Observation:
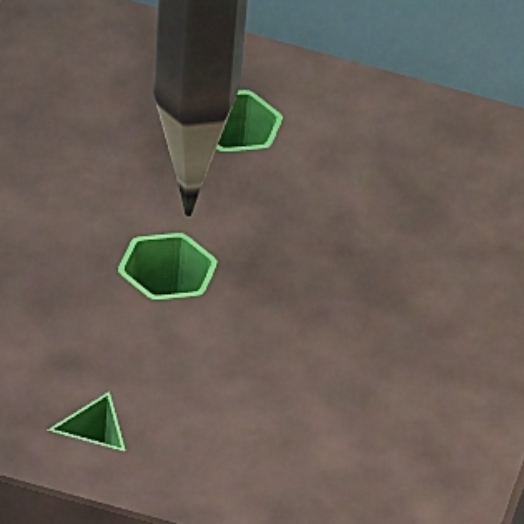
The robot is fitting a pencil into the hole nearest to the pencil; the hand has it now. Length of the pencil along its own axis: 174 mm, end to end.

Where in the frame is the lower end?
[188, 213]
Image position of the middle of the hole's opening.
[167, 266]
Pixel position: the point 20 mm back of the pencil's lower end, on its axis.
[200, 43]
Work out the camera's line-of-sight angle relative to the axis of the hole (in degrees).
44°
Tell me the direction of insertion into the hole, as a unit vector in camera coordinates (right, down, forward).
[-0.17, 0.66, 0.73]
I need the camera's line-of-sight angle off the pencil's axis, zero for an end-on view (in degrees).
44°
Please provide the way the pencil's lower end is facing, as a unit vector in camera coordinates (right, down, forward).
[-0.16, 0.66, 0.73]
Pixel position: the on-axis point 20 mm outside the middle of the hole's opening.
[180, 101]
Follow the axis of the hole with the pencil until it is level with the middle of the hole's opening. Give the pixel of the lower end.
[183, 276]
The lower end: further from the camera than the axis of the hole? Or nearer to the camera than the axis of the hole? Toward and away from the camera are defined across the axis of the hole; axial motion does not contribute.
nearer
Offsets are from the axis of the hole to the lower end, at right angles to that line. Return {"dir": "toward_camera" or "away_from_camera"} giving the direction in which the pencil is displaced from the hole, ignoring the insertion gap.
{"dir": "toward_camera"}
